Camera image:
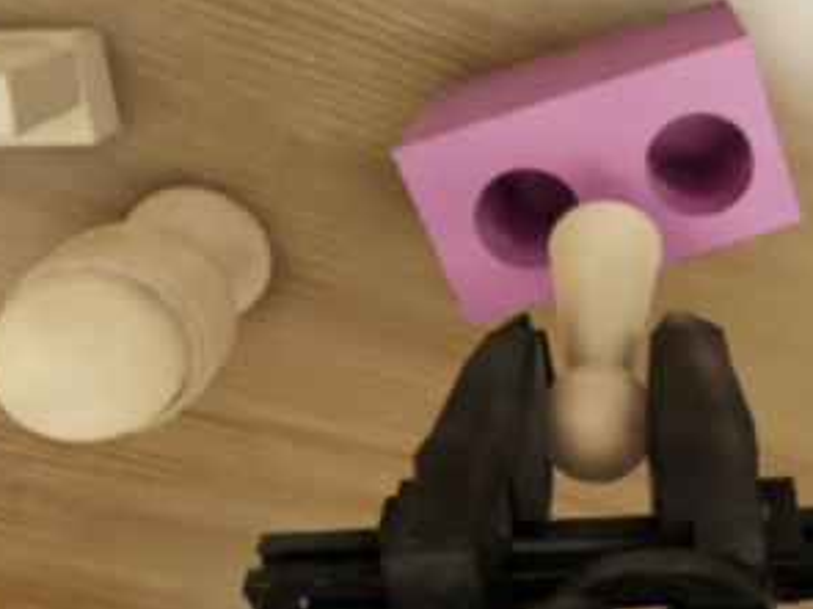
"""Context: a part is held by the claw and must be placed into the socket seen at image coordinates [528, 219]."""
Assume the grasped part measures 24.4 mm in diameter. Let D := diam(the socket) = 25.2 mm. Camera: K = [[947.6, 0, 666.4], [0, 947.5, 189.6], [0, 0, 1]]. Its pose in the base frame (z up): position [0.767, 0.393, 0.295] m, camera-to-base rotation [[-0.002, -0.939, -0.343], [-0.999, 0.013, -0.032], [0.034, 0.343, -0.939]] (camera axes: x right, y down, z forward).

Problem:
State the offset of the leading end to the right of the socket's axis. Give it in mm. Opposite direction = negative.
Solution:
18.0
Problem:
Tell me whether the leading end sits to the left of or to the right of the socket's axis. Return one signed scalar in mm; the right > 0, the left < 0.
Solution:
18.0
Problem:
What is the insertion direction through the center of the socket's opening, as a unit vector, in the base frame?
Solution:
[0.00, 0.00, -1.00]
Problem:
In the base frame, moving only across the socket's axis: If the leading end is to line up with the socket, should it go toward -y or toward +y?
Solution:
+y
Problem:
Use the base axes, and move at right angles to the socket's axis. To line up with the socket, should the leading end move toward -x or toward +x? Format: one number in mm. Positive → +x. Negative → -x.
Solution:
-0.2
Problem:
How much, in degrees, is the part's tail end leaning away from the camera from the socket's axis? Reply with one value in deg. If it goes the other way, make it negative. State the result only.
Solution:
14
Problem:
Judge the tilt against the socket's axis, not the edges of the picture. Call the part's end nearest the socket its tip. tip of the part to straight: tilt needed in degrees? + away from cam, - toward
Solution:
+14°
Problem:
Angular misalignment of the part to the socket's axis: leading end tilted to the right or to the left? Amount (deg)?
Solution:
2 degrees left
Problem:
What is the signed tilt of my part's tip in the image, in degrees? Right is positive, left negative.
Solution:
-2°
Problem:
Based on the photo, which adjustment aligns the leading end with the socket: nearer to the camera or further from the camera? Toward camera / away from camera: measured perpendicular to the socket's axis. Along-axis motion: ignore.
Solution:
further
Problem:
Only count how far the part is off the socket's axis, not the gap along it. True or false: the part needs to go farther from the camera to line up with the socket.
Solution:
True
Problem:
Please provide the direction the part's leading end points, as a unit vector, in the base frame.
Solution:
[0.24, -0.01, -0.97]
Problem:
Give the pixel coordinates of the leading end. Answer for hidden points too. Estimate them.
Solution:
(605, 246)
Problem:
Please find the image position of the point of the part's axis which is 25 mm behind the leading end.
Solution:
(602, 324)
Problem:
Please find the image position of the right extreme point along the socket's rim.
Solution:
(582, 228)
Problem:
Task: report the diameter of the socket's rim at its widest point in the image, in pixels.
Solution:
109
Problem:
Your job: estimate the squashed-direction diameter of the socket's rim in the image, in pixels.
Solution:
99
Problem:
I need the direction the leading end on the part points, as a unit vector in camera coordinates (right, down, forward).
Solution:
[-0.03, -0.56, 0.83]
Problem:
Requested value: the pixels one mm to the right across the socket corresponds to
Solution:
4.3
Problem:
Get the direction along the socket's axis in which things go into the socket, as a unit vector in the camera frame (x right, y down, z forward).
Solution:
[-0.03, -0.34, 0.94]
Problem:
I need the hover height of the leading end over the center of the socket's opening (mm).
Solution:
16.9
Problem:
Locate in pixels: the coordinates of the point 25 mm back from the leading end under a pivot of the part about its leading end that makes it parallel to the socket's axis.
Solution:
(602, 298)
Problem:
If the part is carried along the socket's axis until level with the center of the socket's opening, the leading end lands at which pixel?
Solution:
(607, 218)
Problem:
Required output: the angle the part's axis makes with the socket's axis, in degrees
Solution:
14
